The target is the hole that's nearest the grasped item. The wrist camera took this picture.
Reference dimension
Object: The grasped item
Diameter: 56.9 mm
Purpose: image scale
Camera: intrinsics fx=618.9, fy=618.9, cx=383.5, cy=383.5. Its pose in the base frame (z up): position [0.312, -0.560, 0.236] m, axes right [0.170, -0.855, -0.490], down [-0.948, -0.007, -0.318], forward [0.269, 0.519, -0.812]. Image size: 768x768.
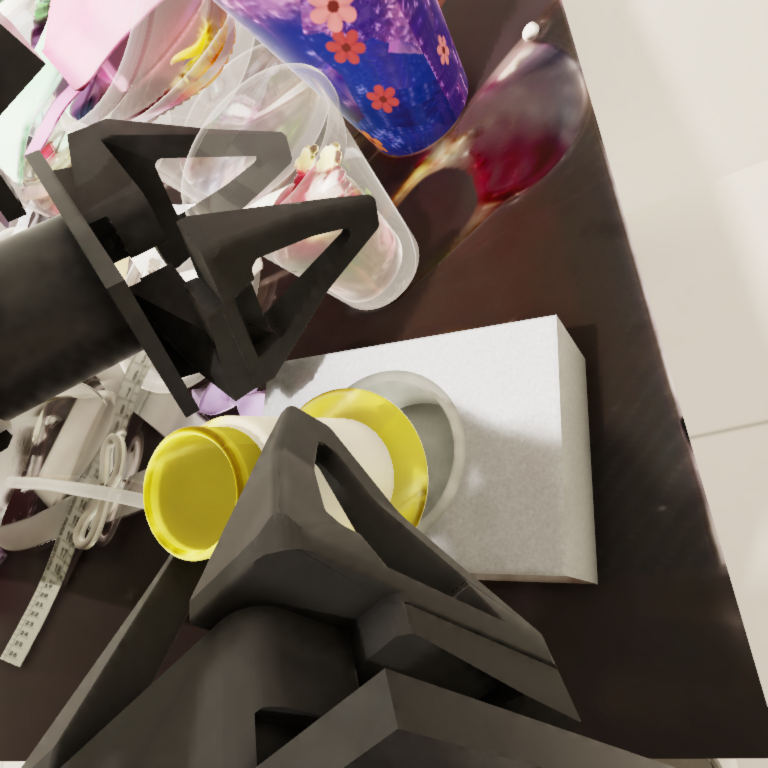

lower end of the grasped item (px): (347, 476)
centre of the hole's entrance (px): (380, 456)
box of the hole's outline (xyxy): [315, 381, 454, 537]
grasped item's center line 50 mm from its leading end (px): (243, 487)
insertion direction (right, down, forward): [0.49, 0.32, 0.81]
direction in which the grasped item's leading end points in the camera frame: [0.47, 0.08, 0.88]
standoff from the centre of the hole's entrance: 27.0 mm
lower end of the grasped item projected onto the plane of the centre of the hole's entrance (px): (388, 491)
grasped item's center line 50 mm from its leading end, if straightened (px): (242, 438)
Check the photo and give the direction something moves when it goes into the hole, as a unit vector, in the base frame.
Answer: [0.00, 0.00, -1.00]
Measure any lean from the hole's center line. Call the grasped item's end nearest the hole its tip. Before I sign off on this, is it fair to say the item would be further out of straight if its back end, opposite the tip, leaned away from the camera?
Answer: No
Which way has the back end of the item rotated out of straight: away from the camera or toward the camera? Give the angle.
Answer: Toward the camera, 7°
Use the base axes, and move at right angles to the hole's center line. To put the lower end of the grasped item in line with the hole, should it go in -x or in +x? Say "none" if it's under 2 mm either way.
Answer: +x
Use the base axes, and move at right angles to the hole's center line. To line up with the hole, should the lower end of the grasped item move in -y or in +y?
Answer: +y
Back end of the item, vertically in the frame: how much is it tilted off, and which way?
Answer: 13°, down
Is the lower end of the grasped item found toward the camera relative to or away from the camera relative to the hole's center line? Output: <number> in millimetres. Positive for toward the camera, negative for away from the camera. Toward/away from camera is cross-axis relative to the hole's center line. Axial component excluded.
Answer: 8.6
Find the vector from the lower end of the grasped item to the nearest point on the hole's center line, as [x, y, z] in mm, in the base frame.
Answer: [12.4, 5.7, 0.0]
